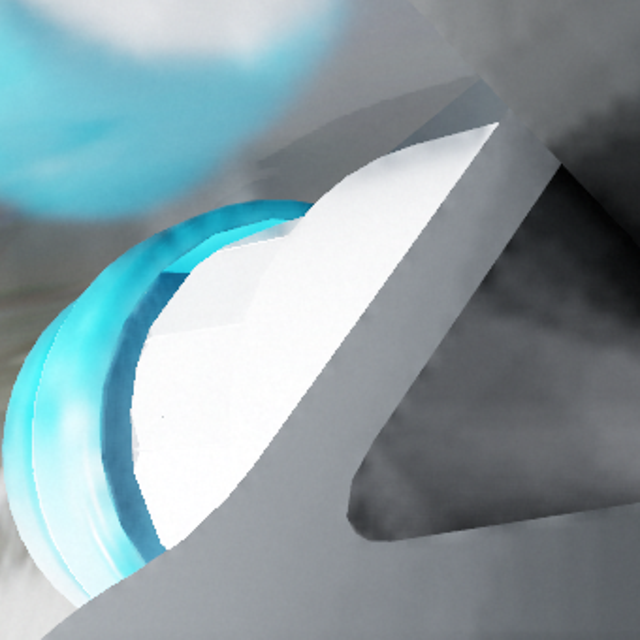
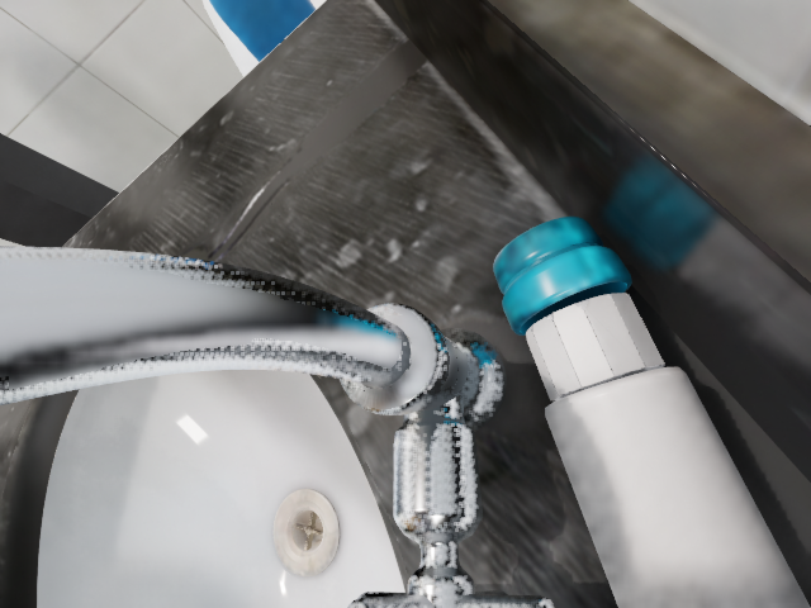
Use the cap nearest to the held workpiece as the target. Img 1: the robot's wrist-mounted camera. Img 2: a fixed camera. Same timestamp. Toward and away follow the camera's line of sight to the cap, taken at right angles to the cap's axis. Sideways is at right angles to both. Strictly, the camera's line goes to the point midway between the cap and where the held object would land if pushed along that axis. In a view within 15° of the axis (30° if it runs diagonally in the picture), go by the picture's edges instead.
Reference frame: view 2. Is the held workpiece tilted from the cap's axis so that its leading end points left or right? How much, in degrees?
Right, 3°
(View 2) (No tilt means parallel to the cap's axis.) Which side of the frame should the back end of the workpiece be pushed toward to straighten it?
Right
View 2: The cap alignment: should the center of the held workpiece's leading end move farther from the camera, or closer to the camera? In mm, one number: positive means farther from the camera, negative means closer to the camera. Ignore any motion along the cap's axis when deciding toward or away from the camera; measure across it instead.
-0.3
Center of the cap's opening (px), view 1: x=301, y=426
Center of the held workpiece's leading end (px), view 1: x=317, y=420
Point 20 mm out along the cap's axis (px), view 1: x=420, y=402
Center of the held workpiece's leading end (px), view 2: x=576, y=316
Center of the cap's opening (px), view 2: x=571, y=310
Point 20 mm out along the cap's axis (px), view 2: x=602, y=368
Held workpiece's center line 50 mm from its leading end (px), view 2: x=650, y=481
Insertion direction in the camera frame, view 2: [-0.30, -0.87, 0.39]
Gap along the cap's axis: 2.5 mm
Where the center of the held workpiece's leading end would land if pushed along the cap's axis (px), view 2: x=572, y=310
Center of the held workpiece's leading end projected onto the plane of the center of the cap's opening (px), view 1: x=303, y=422
